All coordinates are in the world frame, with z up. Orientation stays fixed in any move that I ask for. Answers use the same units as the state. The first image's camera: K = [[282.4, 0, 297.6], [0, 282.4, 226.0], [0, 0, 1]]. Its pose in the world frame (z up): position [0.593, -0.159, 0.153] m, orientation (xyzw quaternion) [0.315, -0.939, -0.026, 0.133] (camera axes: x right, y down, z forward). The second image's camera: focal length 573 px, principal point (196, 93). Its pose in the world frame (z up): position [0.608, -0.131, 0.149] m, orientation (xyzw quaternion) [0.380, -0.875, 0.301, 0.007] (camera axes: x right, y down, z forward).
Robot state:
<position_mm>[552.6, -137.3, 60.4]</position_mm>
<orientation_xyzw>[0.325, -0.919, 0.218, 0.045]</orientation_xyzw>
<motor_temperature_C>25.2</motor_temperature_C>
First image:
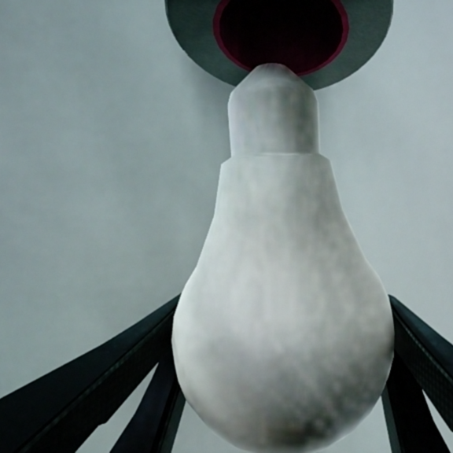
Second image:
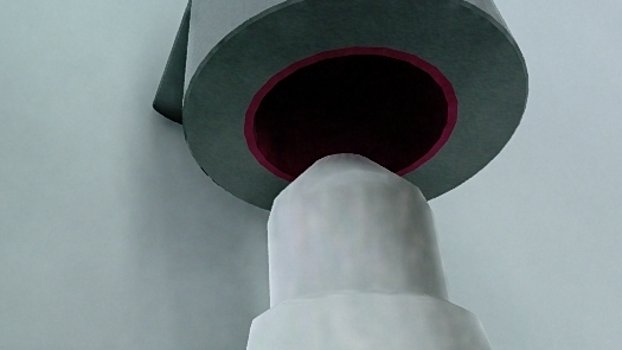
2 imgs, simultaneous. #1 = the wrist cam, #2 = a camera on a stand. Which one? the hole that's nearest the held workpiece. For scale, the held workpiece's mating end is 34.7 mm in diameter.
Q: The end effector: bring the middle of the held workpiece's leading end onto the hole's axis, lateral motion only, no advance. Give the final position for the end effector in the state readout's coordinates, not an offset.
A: [549.7, -139.2, 59.2]
